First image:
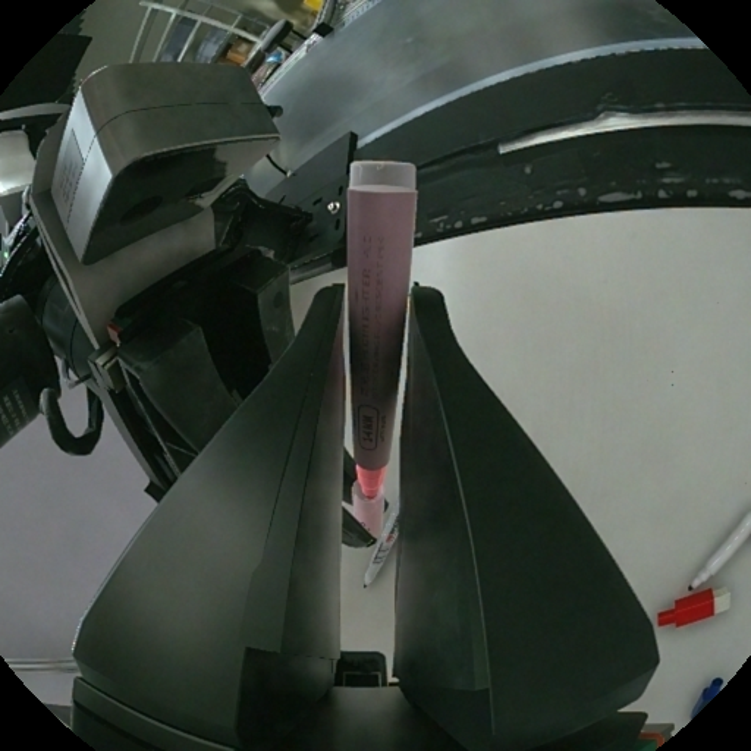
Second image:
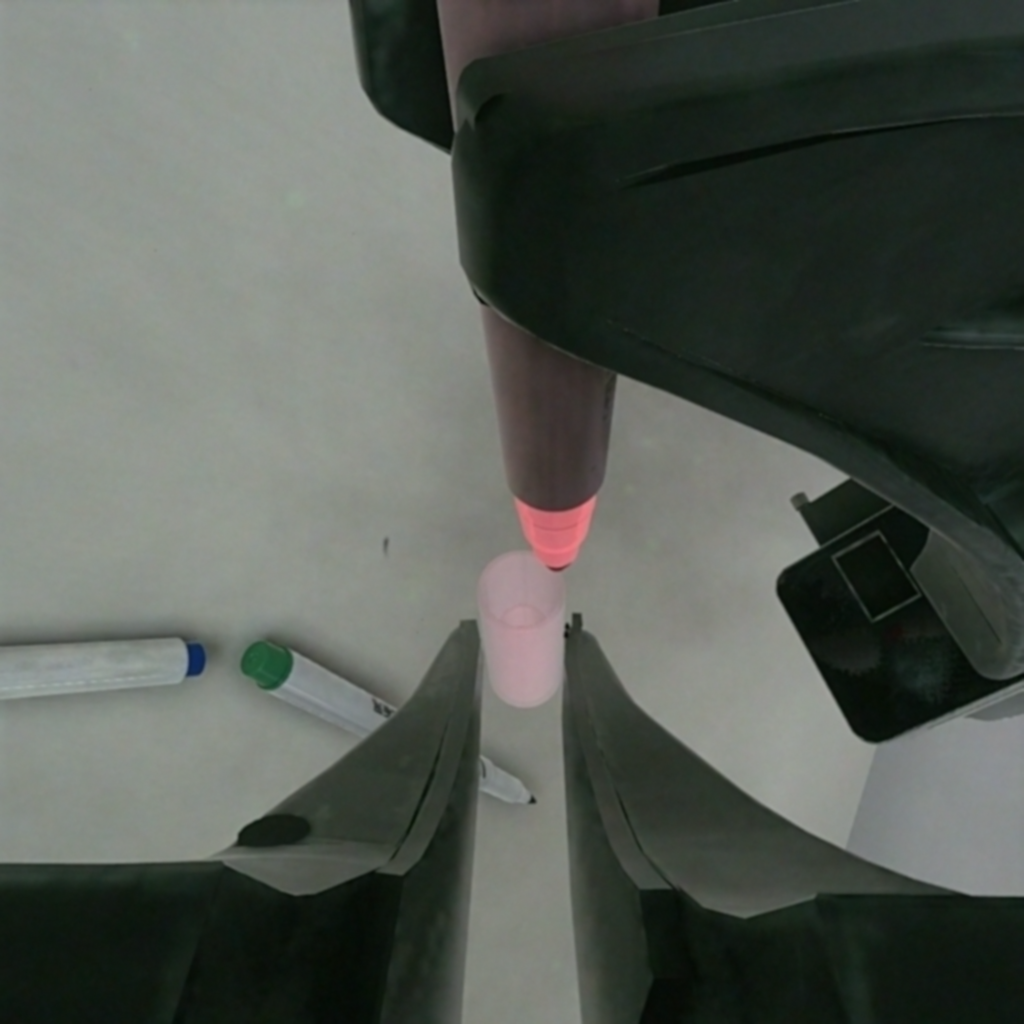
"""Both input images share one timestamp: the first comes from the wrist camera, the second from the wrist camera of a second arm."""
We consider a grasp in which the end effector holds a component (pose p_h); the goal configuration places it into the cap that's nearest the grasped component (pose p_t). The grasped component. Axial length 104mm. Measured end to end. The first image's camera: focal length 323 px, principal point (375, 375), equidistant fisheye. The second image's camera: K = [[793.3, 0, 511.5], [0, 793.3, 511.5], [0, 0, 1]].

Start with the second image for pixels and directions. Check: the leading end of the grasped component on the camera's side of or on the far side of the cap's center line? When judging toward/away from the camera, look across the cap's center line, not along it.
Far side

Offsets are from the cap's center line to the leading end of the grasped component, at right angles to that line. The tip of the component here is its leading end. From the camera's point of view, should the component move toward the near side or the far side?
Toward the near side.

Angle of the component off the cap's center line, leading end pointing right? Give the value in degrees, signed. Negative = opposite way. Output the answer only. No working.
+1

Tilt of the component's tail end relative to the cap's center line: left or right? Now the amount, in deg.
Left, 1 degree

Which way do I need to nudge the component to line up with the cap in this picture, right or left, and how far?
Left, 5.2 mm

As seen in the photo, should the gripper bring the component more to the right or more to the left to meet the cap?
It should bring it more to the left.
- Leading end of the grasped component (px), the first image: (369, 498)
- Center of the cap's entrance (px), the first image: (368, 489)
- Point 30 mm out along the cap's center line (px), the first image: (369, 442)
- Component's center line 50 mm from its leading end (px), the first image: (373, 400)
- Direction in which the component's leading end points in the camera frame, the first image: [-0.03, 0.77, 0.64]
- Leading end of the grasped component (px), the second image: (558, 565)
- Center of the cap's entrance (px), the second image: (521, 589)
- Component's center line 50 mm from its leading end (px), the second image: (556, 322)
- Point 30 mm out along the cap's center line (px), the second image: (516, 484)
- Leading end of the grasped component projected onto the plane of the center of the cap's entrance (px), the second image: (557, 575)
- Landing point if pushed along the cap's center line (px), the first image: (369, 501)
